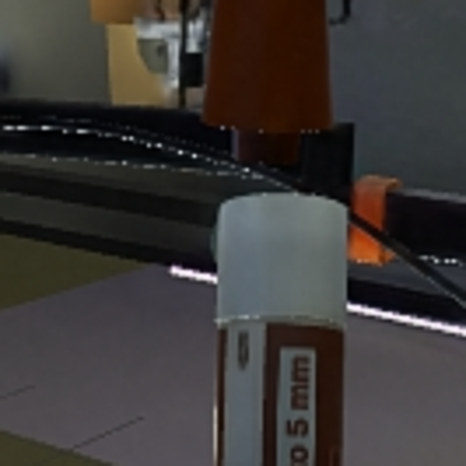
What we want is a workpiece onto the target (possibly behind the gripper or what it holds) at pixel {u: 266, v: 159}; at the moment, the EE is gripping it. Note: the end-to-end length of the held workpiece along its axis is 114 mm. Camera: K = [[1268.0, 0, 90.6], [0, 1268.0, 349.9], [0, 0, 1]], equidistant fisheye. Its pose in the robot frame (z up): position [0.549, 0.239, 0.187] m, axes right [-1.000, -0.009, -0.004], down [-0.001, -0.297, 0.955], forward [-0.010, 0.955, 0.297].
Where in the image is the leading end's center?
(283, 208)
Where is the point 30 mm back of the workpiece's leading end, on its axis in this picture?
(279, 425)
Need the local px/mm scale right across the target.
7.0
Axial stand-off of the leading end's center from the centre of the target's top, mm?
5.9 mm
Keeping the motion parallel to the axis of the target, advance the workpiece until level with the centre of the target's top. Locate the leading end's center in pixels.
(284, 166)
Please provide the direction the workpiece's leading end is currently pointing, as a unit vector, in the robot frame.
[-0.04, 0.41, -0.91]
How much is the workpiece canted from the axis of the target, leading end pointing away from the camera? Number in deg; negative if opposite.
25
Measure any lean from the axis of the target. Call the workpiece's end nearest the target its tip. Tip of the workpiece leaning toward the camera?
No
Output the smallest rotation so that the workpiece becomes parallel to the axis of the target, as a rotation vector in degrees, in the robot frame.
[-24, -2, 0]
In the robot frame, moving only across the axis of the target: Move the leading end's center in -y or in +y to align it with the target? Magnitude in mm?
Unclear from this view: probably between 4.0 mm +y and 14.0 mm +y. A closer look or another angle would help.
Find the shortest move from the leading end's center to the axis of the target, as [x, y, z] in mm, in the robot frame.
[1.7, 6.2, 0.0]
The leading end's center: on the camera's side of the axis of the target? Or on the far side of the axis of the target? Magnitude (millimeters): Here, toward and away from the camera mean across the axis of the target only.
Can't tell exactly from this view: probably between 16.0 mm to the camera's side and 2.0 mm to the camera's side. I'd look again from closer, or from another side.
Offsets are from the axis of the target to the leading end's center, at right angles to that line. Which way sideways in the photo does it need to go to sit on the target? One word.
left
